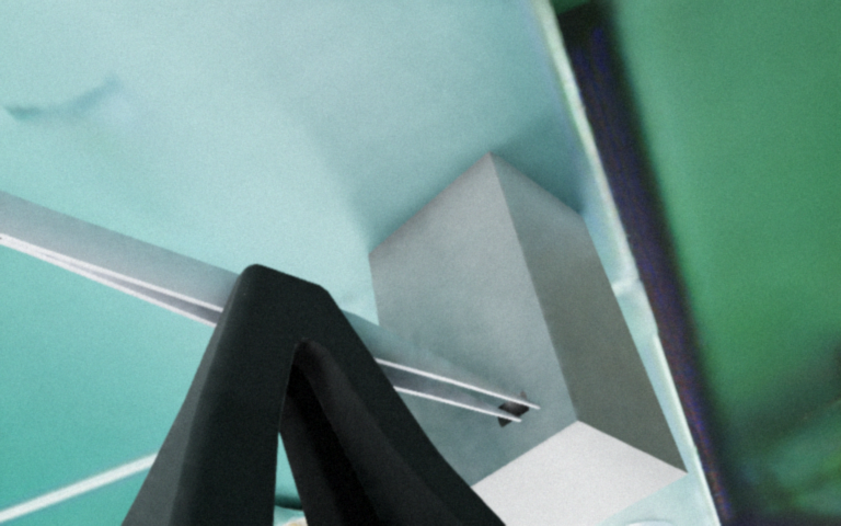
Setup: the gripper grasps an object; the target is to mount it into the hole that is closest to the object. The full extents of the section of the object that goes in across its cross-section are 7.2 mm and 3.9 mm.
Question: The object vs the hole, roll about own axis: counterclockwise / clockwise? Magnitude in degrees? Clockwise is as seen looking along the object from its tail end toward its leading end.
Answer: Clockwise, 2°

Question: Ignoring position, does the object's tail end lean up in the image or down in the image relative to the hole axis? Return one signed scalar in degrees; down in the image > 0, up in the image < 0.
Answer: 3

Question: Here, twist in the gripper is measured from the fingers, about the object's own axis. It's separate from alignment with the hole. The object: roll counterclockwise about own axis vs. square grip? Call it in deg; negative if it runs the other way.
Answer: -1

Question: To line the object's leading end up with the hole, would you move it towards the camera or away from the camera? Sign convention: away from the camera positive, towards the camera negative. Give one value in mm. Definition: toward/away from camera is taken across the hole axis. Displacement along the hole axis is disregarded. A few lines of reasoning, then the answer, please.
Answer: Leading end at (529, 413), hole at (512, 409)
Gap along the axis ≈ 2.9 mm
Pushed straight in, it lands at (539, 417)
Its miss has a component of 27.7 px towards the camera
Scale that way ≈ 3.75 px/mm
Offset = 27.7 / 3.75 = 7.4 mm
So: 7.4

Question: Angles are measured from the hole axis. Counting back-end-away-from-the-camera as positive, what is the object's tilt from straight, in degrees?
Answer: 2 degrees

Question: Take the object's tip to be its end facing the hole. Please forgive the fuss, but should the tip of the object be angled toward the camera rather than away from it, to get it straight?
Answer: No

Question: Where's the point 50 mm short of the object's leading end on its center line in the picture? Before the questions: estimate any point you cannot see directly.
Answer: (319, 334)

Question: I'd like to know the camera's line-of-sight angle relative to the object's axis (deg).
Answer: 45°

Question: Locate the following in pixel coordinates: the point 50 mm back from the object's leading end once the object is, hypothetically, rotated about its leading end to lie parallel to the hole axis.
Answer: (331, 321)

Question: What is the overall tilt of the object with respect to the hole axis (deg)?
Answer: 4°

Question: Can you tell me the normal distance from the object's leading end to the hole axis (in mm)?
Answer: 7.4 mm
